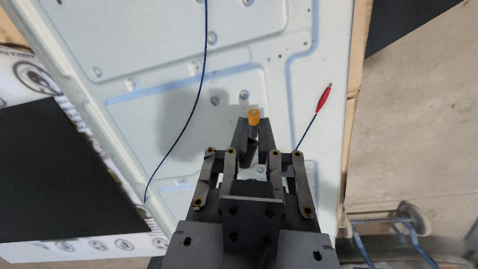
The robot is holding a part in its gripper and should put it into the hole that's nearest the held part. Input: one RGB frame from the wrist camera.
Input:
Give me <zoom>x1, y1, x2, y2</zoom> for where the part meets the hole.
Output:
<zoom>210, 80, 310, 180</zoom>
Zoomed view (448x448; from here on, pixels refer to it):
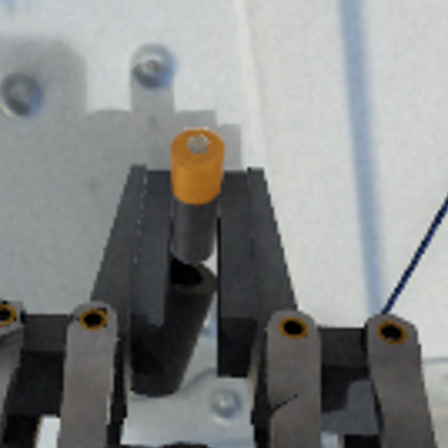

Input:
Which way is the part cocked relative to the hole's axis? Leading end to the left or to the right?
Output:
Right

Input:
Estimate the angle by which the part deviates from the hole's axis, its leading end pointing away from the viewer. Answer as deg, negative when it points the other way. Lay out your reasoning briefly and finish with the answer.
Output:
If it were straight, the part would be seen about 66° from end-on
It's seen about 32° from end-on
Its tail end leans 66 - 32 = 34° toward the viewer, so its leading end points away from the viewer
=> 34

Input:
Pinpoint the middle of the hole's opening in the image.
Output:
(177,271)

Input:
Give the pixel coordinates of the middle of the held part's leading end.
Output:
(193,247)

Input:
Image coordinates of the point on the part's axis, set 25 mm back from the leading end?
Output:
(195,201)

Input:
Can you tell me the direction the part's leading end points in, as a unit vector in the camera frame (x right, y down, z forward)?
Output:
[0.06, 0.54, 0.84]

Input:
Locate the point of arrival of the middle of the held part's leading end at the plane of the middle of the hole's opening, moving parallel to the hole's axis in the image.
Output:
(189,259)

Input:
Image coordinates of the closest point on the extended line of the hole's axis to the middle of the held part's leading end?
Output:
(181,258)

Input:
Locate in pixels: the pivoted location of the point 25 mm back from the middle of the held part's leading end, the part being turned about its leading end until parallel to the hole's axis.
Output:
(217,176)
